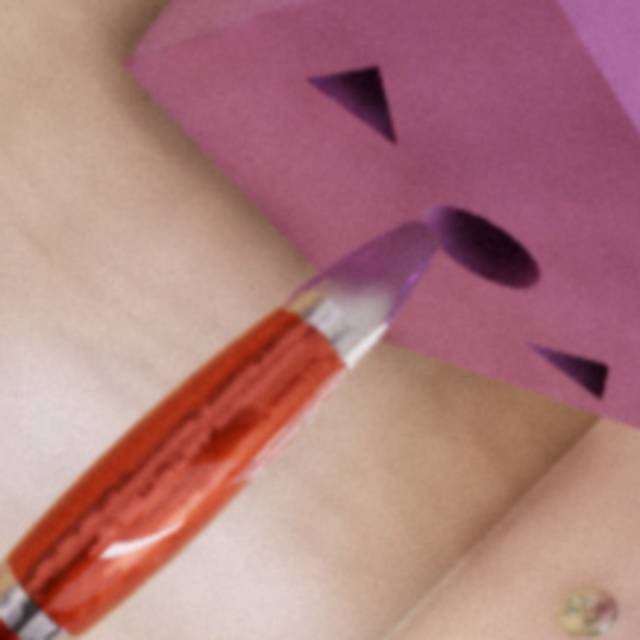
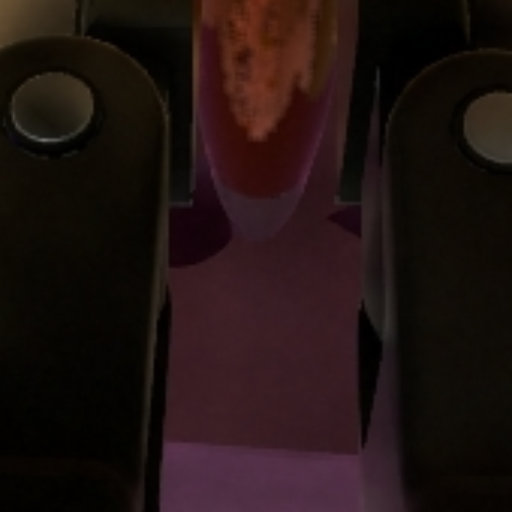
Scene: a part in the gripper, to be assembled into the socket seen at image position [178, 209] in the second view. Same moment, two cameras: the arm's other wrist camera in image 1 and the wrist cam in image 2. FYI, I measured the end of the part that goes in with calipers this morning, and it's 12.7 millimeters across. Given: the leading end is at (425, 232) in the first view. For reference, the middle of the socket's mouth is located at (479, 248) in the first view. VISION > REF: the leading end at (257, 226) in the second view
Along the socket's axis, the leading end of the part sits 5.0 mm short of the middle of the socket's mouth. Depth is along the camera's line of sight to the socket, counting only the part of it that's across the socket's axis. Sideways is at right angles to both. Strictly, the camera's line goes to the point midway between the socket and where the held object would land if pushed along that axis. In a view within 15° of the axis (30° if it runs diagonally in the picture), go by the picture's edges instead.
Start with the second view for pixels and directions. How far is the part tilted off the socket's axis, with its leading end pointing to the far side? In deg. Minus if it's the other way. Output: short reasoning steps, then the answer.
Leading end at (257, 226)
30 mm back along its center line: (264, 70)
If it were straight, that would be at (227, 67)
The difference has a component of 10.2 px to the near side
At about 9.36 px/mm, that's 10.2 / 9.36 = 1.1 mm
Its tail end leans asin(1.1 / 30) = 2° that way, so its leading end points to the far side
So: 2
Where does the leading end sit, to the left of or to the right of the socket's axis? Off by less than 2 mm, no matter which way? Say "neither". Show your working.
Leading end at (257, 226), socket at (178, 209)
Gap along the axis ≈ 5.0 mm
Pushed straight in, it lands at (261, 248)
Its miss has a component of 72.4 px right
Scale that way ≈ 9.46 px/mm
Offset = 72.4 / 9.46 = 7.7 mm
So: Right
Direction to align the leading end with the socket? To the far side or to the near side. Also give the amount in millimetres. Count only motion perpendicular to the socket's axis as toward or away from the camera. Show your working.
The second view: leading end at (257, 226), socket at (178, 209)
The first view: leading end at (425, 232), socket at (479, 248)
Let g be the gap along the axis, d the offset away from the second view's camera, and s the offset to the right in the second view
s ≈ 7.7 mm
In the second view it looks -3.7 mm out along the axis: 0.49 g + 0.87 d - 0.03 s = -3.7
In the first view it looks 1.4 mm out along the axis: 0.93 g + 0.34 d - 0.13 s = 1.4
Solving: g = 5.1 mm, d = -6.9 mm
So: 6.9 mm to the far side
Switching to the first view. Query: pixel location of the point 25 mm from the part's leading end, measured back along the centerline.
(237, 410)
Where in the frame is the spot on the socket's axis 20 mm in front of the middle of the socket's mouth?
(348, 391)
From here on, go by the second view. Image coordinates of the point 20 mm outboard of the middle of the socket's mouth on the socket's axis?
(153, 111)
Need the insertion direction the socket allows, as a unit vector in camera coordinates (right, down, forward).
[0.10, 0.63, 0.77]
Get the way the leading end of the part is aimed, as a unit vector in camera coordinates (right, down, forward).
[-0.01, 0.62, 0.78]
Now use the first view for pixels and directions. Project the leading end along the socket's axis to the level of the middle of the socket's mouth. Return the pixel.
(461, 191)
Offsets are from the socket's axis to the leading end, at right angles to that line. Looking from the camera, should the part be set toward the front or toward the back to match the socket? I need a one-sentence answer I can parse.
It should be set toward the back.
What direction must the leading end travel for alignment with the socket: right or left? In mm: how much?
5.0 mm right
